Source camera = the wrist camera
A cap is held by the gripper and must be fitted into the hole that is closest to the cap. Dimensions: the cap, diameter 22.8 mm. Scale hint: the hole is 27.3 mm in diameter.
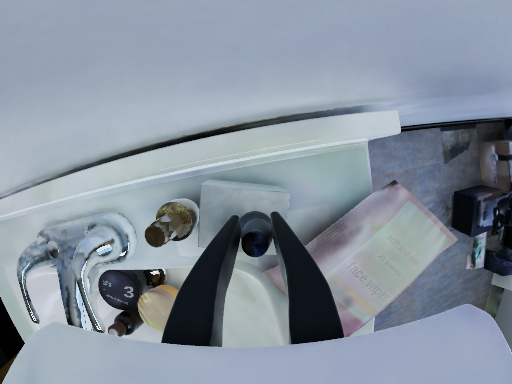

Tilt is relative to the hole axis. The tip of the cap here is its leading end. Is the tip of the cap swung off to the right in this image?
Yes.

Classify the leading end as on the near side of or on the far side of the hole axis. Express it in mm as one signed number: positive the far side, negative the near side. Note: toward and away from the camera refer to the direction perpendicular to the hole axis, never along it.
1.9

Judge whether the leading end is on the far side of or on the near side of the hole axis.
far side

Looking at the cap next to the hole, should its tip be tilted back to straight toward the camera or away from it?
Its tip should be tilted back toward the camera.
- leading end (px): (257, 233)
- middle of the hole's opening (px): (255, 228)
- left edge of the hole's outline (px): (237, 227)
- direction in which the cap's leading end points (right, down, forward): [0.06, -0.02, 1.00]
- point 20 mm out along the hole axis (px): (254, 237)

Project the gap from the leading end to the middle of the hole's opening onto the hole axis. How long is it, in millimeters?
Hard to tell at this size: probably 0 to 9 mm. A closer look would settle it.
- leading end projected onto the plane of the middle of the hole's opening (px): (257, 231)
